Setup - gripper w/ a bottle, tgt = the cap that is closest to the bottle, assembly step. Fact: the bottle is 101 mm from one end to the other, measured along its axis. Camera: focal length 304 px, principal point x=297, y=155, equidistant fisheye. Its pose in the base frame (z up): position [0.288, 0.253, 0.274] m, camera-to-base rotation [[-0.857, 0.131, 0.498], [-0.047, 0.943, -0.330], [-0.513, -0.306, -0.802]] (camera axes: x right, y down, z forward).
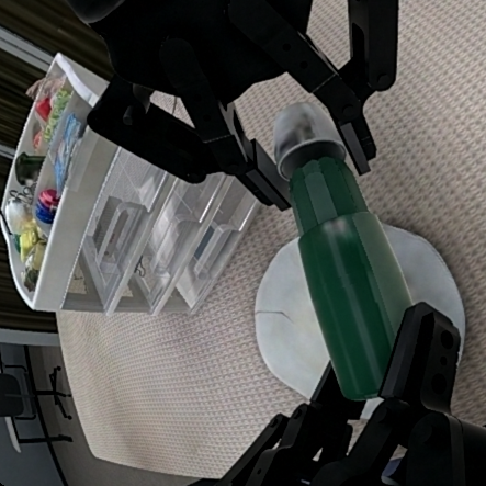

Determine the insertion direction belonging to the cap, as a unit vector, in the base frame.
[0.40, -0.91, -0.12]
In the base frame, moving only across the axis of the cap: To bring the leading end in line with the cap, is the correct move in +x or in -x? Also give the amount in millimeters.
+x, 2.4 mm
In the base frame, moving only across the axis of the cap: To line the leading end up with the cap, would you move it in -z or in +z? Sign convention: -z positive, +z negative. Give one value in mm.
7.0
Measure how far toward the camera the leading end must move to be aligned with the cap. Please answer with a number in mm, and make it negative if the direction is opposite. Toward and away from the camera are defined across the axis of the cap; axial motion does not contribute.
-7.6
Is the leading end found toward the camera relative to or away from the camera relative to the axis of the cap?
Toward
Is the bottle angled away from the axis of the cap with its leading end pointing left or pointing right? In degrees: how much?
Left, 0.4°
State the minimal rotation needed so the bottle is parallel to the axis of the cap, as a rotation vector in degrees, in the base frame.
[1, 0, 0]
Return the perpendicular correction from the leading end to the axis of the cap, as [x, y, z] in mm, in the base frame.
[2.4, 1.9, -7.0]
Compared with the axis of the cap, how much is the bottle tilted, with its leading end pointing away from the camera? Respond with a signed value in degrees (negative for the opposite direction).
-0.5
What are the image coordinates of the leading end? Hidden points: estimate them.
x=318, y=175
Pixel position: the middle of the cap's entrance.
x=313, y=162
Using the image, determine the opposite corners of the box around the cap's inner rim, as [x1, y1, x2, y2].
[282, 141, 344, 181]
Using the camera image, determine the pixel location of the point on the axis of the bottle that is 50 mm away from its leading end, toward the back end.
x=351, y=271
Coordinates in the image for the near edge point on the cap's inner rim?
x=307, y=144
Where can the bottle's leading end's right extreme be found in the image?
x=347, y=164
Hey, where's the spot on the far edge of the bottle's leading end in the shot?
x=323, y=189
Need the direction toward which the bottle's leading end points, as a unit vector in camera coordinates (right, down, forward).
[-0.25, -0.77, 0.58]
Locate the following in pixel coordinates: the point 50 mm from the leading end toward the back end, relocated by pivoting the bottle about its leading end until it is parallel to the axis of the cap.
x=350, y=271
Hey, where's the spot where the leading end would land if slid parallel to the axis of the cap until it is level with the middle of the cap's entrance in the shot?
x=311, y=154
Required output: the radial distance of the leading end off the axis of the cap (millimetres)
7.6 mm
